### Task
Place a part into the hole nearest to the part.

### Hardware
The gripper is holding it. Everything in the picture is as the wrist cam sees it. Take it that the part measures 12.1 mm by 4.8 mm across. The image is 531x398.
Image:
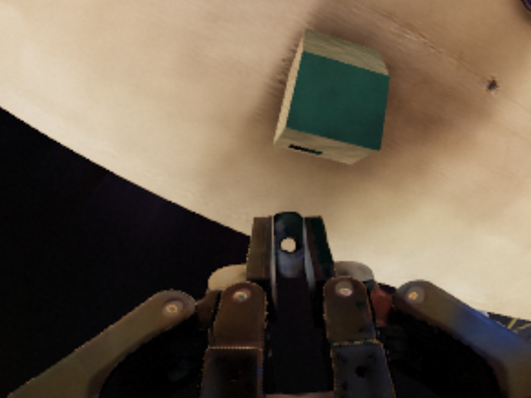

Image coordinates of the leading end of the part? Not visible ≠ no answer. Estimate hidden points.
[286, 212]
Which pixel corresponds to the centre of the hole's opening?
[305, 149]
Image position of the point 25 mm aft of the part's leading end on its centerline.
[289, 275]
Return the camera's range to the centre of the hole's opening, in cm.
15.0 cm
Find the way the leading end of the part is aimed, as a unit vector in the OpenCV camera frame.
[-0.05, -0.95, 0.32]
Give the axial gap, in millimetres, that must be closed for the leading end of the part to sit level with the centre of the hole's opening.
25.3 mm
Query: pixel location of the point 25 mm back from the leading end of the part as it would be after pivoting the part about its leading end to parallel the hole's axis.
[273, 274]
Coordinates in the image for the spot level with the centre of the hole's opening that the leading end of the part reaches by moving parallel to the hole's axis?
[299, 150]
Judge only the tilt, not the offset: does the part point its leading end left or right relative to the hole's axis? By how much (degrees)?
left, 15°
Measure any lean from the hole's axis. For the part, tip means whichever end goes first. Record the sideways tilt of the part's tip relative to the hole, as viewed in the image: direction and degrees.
Left, 15°
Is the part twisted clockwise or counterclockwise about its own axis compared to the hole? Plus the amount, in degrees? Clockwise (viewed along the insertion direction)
Can't tell exactly from this view: probably between 9° clockwise and 19° counterclockwise. I'd look again from closer, or from another side.
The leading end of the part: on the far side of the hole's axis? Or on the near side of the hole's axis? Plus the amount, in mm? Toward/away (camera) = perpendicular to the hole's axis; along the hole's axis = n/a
Hard to tell from this view: probably between 6.0 mm to the near side and 8.0 mm to the far side. I'd look again from closer, or from another side.
